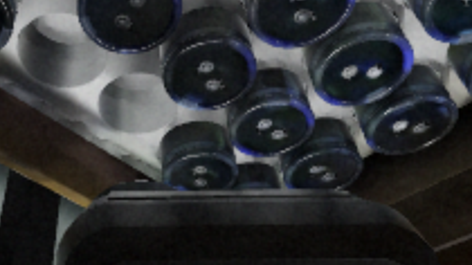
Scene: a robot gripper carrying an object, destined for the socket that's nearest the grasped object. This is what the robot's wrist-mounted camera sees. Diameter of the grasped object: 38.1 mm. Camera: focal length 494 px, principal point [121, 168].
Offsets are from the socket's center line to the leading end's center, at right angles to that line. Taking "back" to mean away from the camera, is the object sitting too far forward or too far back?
too far forward
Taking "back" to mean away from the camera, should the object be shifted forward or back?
back
